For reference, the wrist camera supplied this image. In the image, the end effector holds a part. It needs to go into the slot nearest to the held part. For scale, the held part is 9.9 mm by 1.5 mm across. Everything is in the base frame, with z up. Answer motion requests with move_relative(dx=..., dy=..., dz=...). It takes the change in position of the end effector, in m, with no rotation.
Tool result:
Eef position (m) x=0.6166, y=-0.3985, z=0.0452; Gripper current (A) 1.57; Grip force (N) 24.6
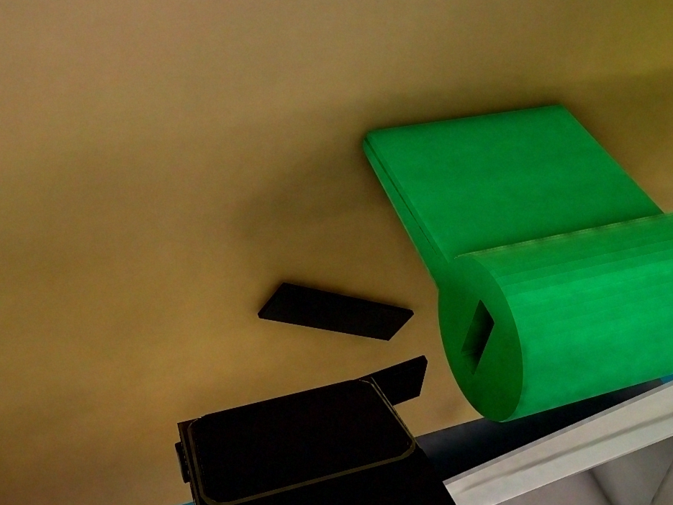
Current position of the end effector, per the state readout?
x=0.6166, y=-0.3985, z=0.0452
